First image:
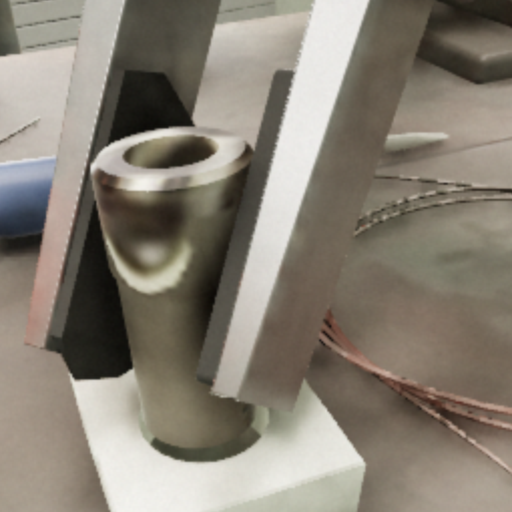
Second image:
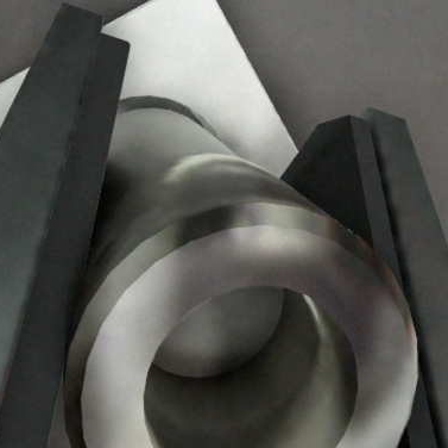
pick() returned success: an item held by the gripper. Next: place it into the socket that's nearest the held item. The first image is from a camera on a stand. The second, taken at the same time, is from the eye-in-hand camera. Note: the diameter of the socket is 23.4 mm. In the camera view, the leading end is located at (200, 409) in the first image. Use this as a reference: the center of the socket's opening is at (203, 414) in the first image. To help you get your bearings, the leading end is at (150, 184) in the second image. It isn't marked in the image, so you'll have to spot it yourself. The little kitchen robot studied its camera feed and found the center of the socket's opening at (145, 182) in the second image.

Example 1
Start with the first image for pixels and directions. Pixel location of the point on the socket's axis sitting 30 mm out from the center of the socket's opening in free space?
(191, 265)
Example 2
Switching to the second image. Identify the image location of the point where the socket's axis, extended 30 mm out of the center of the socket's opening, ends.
(176, 258)
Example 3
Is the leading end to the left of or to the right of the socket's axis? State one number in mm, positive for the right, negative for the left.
0
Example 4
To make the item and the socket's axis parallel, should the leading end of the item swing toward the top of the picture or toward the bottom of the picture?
down
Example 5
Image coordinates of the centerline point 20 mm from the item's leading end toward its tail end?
(179, 239)
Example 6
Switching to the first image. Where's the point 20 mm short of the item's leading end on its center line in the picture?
(187, 311)
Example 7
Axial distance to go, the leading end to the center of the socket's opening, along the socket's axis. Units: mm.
1 mm
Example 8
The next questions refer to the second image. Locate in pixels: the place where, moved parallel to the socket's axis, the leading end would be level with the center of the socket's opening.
(149, 182)
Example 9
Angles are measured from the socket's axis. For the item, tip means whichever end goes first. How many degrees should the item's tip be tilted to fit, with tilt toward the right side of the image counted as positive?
2.9°
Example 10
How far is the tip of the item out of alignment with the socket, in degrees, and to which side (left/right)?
2.9 degrees, left
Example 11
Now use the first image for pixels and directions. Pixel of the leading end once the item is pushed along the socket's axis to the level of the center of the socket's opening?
(200, 414)
